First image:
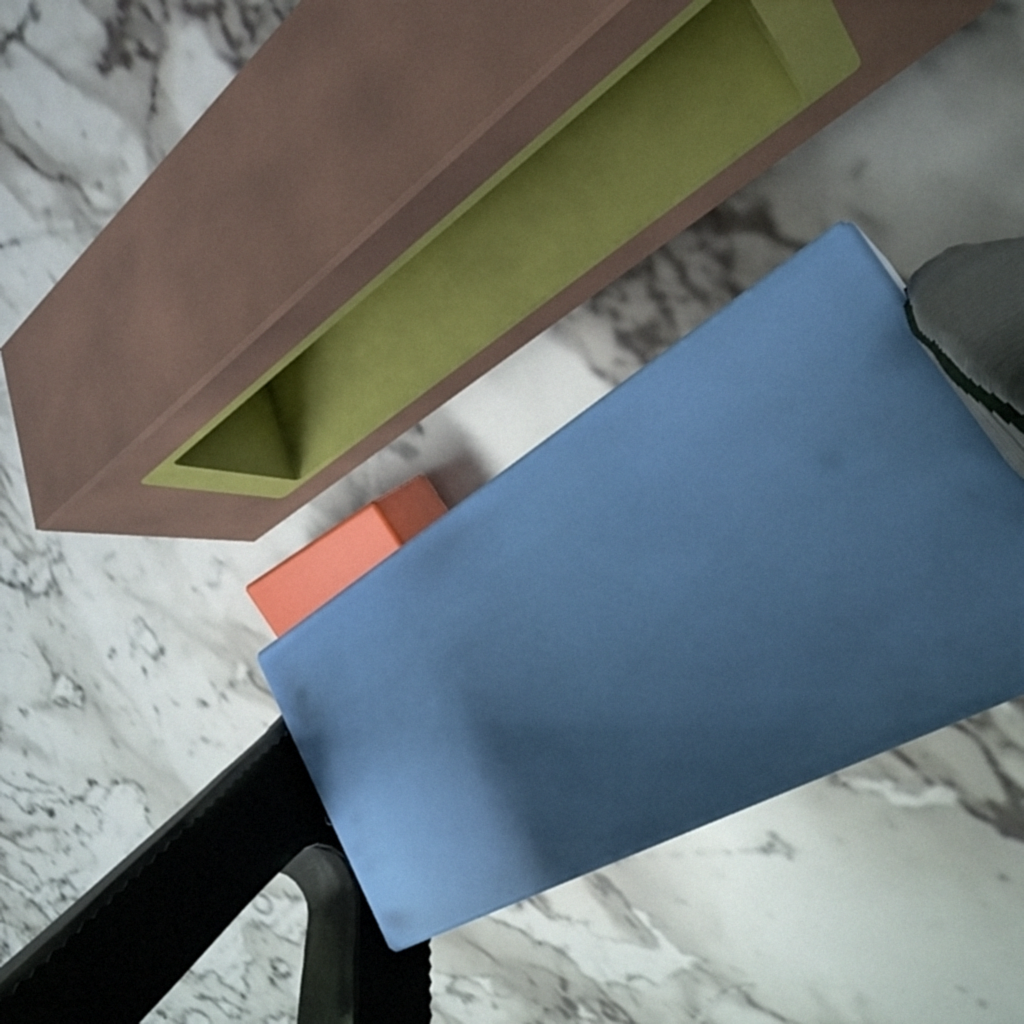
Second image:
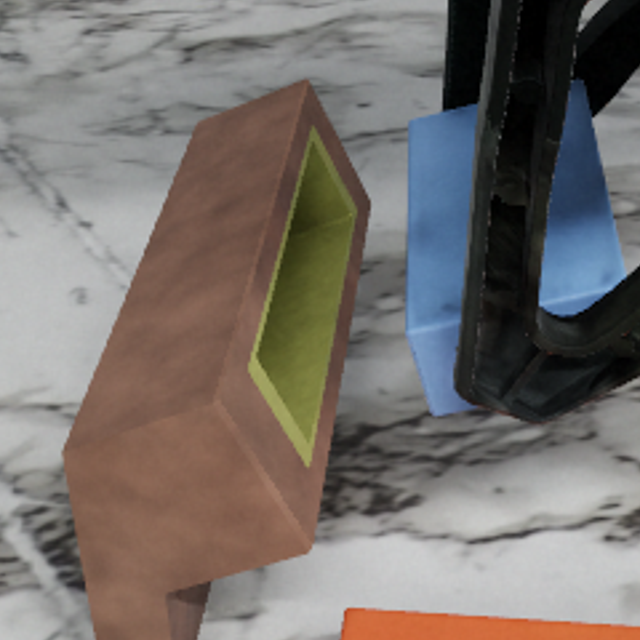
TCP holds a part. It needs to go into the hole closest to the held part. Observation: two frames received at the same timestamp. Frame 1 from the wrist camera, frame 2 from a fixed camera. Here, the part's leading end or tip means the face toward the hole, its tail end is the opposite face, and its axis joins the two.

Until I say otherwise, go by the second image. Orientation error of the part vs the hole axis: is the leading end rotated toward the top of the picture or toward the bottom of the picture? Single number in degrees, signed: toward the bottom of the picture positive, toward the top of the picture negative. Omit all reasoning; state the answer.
-6

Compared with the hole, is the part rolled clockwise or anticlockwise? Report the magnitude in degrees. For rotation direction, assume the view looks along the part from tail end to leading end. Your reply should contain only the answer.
Anticlockwise, 1°

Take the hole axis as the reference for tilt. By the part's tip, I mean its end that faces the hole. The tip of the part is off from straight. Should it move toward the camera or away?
away

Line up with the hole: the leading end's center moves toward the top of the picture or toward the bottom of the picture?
Up

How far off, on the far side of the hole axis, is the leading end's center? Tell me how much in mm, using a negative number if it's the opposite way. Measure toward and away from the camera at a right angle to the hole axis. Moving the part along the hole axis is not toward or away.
0.3

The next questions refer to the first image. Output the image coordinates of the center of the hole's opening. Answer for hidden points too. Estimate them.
(456, 300)

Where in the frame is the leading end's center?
(531, 478)

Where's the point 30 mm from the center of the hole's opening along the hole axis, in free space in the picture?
(586, 625)

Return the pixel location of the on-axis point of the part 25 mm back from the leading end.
(688, 759)

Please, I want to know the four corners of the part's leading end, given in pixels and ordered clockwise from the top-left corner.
(251, 655), (846, 212), (884, 254), (357, 625)

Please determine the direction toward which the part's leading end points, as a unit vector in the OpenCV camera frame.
[-0.47, -0.86, 0.20]

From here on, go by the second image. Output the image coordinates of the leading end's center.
(418, 254)

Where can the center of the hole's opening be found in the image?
(310, 277)

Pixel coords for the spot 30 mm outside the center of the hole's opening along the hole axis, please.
(497, 212)

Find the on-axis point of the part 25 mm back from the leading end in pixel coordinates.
(587, 216)

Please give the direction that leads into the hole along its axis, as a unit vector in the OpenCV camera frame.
[-0.90, 0.29, 0.32]

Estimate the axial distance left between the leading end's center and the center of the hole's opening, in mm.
16.8 mm

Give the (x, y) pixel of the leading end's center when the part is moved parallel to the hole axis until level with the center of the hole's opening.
(316, 290)

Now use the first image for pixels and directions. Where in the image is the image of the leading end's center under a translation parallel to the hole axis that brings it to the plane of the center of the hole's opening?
(463, 310)

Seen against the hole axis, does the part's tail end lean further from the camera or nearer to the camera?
Further

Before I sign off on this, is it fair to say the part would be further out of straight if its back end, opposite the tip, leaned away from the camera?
Yes
